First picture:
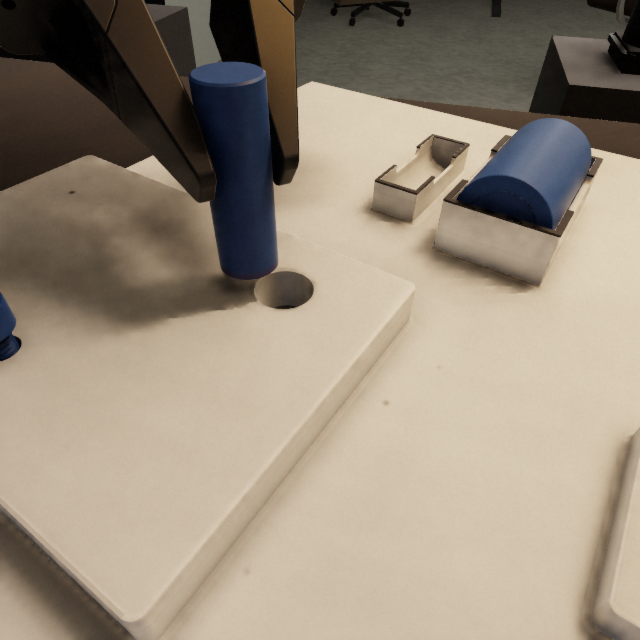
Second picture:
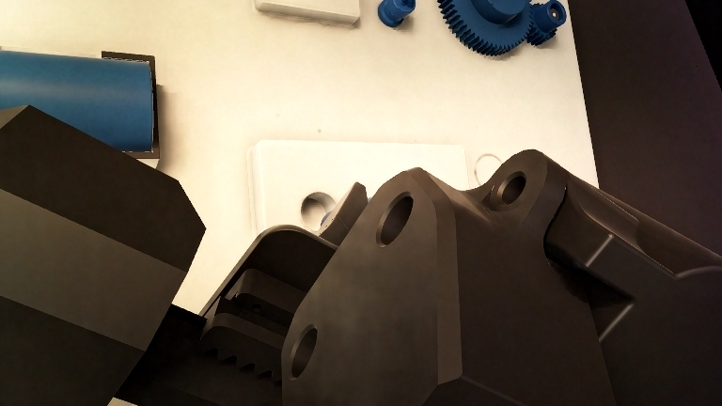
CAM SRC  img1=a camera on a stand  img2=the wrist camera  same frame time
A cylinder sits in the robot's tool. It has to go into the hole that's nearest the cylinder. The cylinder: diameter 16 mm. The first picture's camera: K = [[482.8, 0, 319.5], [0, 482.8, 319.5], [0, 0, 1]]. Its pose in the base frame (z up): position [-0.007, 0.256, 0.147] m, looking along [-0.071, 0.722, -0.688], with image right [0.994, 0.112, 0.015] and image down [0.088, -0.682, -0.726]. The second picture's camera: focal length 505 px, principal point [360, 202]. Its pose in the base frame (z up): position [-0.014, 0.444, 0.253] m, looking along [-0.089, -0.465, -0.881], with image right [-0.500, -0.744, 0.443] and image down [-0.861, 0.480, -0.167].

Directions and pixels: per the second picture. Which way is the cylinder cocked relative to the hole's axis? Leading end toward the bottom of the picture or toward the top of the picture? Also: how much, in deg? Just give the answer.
1° up

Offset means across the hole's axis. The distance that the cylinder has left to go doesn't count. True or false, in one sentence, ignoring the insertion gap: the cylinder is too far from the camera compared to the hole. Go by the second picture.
True, it is too far from the camera.
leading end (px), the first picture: [249, 263]
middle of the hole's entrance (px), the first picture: [283, 289]
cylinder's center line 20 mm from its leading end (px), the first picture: [241, 198]
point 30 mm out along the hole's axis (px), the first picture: [279, 194]
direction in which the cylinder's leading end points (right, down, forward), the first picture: [0.00, 0.73, 0.68]
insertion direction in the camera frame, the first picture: [-0.02, 0.73, 0.69]
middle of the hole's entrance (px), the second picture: [320, 211]
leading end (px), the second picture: [337, 229]
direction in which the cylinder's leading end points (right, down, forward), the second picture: [-0.44, 0.15, 0.88]
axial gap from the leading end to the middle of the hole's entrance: 7.8 mm
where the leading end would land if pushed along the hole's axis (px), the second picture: [330, 231]
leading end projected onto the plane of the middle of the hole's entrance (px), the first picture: [251, 285]
